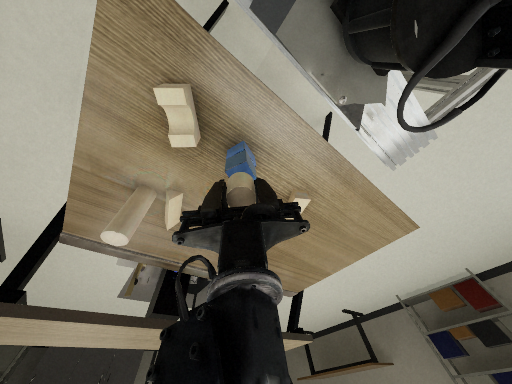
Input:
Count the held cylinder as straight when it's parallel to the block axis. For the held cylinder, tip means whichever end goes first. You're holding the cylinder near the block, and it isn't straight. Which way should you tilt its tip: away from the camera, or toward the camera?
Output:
toward

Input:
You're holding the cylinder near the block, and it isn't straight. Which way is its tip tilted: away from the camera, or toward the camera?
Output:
away

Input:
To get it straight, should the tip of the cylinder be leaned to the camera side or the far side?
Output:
Lean it 5.0° to the camera side.
